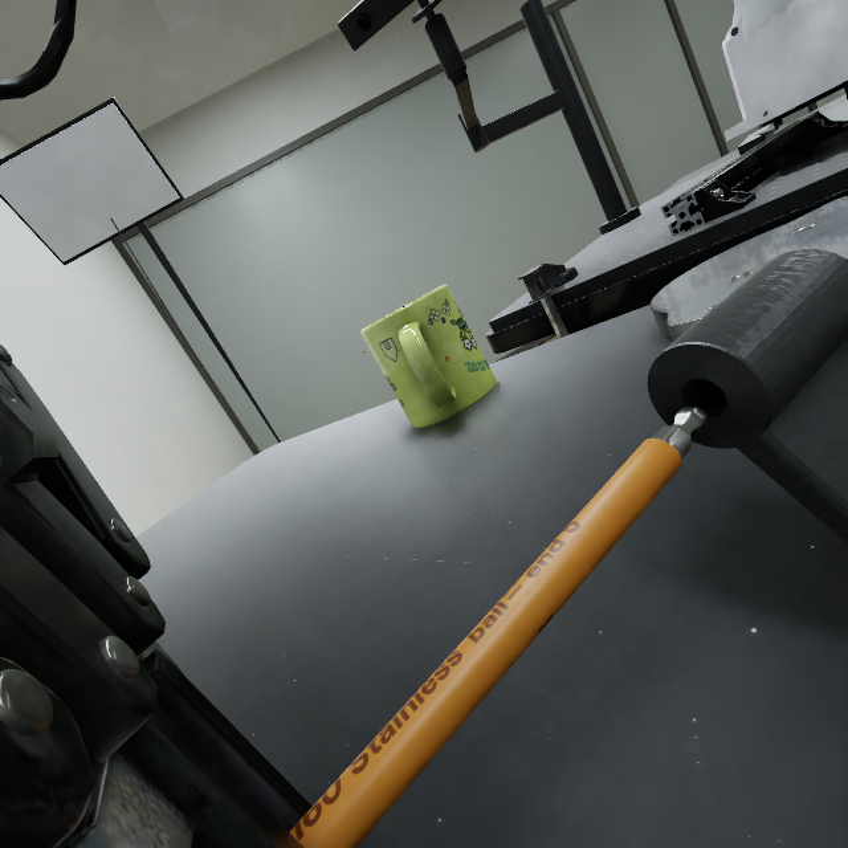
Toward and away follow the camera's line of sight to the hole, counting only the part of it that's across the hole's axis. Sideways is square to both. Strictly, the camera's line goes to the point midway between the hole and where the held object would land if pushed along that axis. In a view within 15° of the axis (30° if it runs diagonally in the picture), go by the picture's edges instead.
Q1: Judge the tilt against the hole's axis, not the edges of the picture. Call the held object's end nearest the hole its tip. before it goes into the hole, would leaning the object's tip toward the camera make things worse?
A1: yes
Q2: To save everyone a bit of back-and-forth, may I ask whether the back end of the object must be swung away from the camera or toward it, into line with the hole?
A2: Toward
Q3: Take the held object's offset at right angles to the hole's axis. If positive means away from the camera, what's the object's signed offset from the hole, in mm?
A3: +2 mm
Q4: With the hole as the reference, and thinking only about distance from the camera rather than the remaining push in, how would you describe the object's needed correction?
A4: Closer to the camera
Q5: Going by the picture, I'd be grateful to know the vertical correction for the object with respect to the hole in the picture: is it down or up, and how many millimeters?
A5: Up, 1 mm
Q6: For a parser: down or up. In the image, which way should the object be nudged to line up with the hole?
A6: up
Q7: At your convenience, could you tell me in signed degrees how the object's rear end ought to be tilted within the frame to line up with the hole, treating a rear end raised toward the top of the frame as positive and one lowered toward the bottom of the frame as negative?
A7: +3°
